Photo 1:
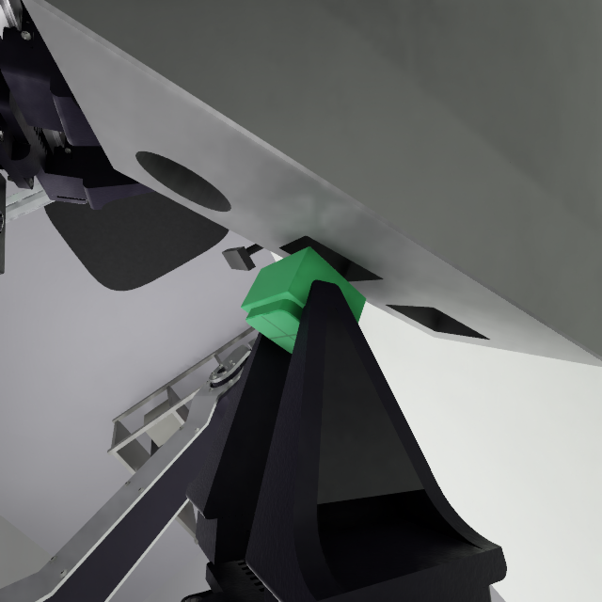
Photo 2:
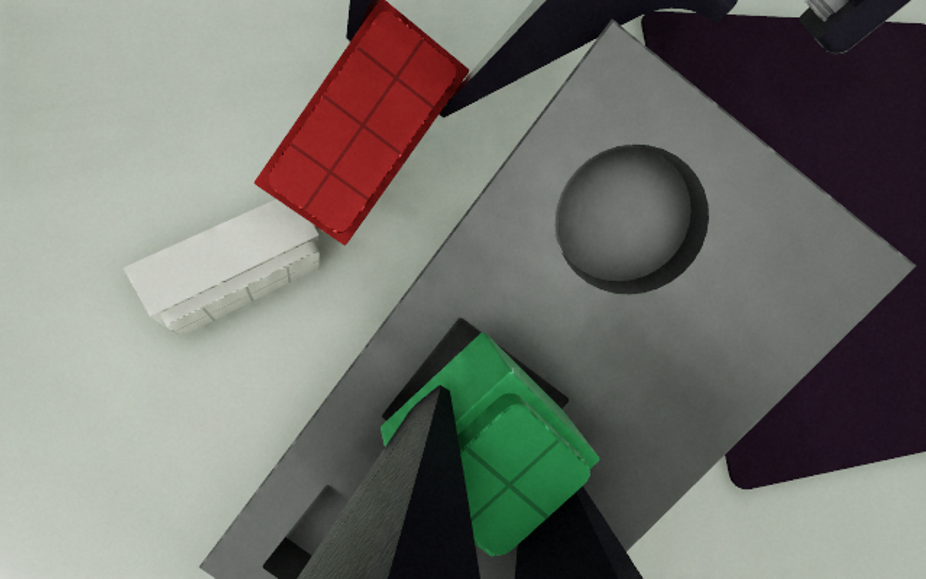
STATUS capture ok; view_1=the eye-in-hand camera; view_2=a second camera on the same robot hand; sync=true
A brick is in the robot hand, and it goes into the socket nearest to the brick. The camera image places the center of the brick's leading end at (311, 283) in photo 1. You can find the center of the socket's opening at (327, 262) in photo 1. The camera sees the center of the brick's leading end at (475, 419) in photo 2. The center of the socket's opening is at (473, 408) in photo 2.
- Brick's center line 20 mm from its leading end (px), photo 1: (292, 326)
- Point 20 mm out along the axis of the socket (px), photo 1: (307, 308)
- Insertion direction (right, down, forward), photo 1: [0.40, -0.91, 0.12]
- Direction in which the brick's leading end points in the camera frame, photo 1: [0.36, -0.81, 0.47]
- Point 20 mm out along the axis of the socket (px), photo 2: (466, 447)
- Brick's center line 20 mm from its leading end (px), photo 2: (502, 472)
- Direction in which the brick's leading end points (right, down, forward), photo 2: [-0.25, -0.33, 0.91]
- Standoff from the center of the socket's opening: 10.4 mm
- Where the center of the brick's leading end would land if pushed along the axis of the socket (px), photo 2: (479, 401)
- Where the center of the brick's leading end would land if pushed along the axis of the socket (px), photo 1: (322, 259)
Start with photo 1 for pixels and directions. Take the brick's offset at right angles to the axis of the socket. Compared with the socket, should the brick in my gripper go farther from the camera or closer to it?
It should go farther from the camera.
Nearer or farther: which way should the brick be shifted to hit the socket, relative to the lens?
Farther
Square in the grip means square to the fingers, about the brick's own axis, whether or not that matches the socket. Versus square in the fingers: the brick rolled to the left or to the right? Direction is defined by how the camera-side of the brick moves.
Right
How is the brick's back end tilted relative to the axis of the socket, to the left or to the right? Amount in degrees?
0°
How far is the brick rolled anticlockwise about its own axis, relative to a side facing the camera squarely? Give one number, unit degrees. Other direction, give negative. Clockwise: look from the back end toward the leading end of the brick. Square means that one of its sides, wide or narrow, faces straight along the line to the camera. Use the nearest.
-30
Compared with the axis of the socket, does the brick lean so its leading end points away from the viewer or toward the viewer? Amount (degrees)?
Away, 21°
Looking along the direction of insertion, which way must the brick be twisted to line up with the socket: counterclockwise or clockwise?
counterclockwise
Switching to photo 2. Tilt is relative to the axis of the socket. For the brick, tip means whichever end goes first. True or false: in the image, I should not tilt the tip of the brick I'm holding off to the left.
True
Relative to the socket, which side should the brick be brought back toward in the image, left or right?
Left
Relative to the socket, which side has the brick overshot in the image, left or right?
Right
